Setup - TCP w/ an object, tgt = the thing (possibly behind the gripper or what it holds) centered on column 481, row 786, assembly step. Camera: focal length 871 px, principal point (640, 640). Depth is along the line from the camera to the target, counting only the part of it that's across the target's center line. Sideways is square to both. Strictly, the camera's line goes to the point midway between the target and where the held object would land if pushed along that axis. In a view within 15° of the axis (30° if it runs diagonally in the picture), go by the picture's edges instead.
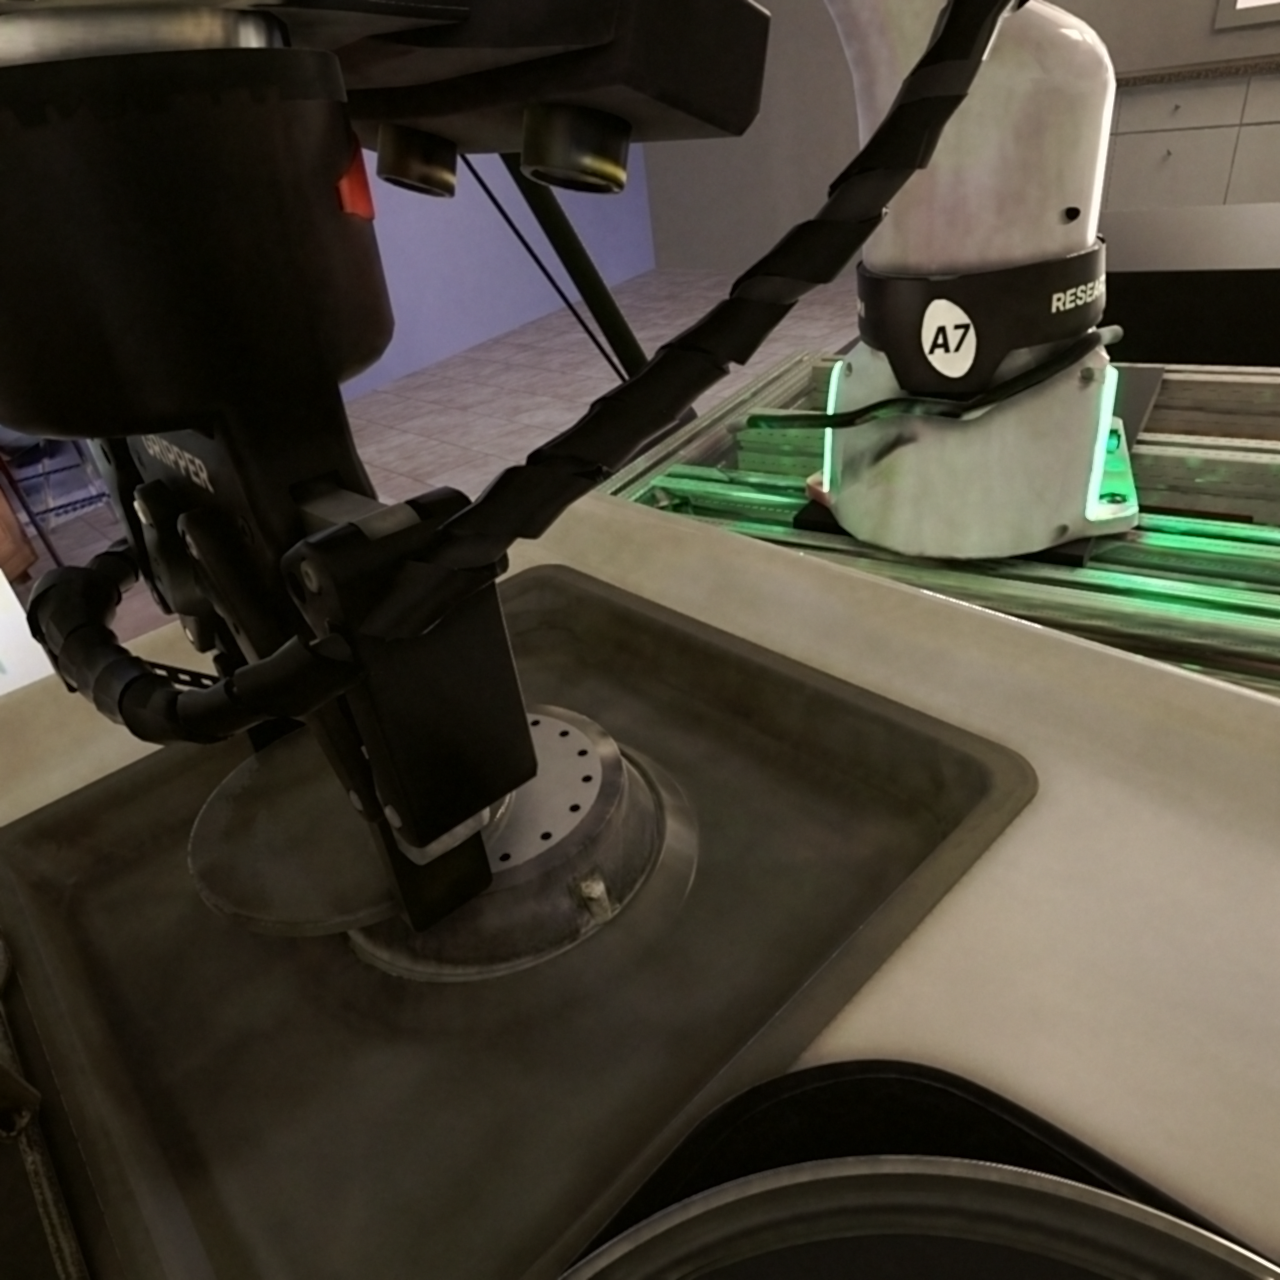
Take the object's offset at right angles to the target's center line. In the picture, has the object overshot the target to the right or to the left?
It has overshot to the left.

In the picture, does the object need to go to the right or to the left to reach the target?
It needs to go to the right.

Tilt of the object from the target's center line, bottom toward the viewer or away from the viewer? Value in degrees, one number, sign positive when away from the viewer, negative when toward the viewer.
1.3

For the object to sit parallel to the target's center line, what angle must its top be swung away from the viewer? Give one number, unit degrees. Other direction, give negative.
1.3

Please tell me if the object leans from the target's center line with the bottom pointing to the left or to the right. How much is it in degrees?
left, 1.9 deg

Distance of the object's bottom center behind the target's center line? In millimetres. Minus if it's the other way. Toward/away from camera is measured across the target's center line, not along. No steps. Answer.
-2

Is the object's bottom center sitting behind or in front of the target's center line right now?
in front
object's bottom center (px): (360, 809)
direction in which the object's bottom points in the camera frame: [0.09, 0.84, 0.53]
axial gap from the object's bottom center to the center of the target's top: 9 mm
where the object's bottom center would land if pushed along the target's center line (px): (369, 834)
